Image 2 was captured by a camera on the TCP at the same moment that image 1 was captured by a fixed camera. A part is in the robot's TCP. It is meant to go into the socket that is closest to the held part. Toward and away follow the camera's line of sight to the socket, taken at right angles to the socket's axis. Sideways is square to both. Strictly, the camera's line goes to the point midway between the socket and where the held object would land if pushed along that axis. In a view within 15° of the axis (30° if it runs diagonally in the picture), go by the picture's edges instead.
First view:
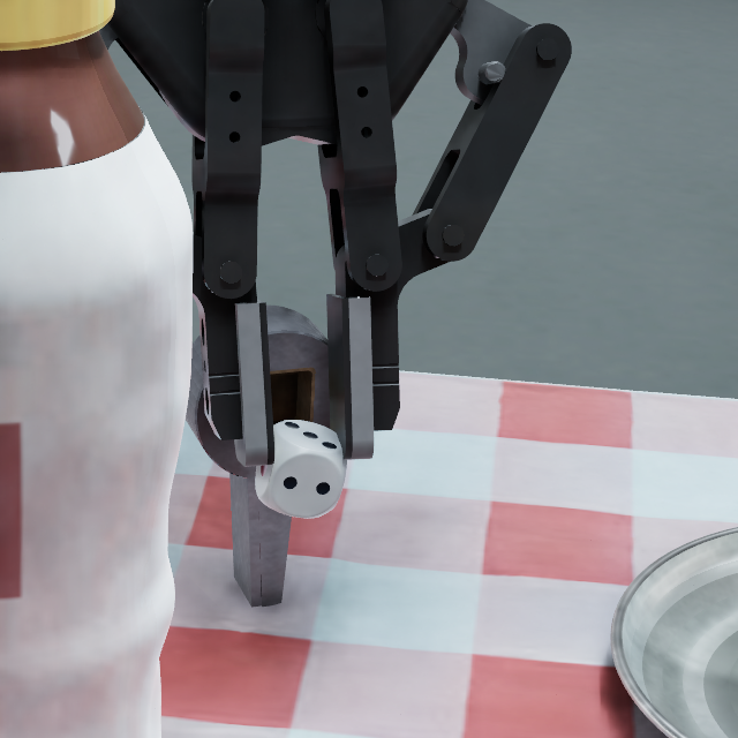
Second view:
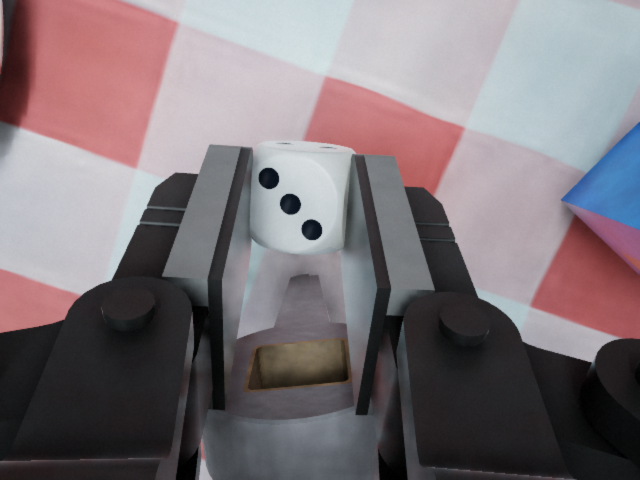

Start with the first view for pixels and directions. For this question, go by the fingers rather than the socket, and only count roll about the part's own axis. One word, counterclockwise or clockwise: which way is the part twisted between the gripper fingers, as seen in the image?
clockwise
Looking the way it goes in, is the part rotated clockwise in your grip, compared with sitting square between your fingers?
Yes
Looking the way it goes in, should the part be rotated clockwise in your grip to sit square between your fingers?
No
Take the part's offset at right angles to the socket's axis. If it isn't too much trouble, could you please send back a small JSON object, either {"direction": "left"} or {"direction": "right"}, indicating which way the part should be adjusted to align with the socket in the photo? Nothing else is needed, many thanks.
{"direction": "right"}
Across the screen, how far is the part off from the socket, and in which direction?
2.3 mm to the left
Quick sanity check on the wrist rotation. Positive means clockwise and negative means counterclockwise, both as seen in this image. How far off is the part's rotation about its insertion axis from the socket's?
13°
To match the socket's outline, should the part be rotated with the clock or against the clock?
against
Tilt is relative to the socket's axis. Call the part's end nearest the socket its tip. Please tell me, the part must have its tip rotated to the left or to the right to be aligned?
To the left.
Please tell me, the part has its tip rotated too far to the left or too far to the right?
Too far to the right.
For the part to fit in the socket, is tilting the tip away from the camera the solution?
No
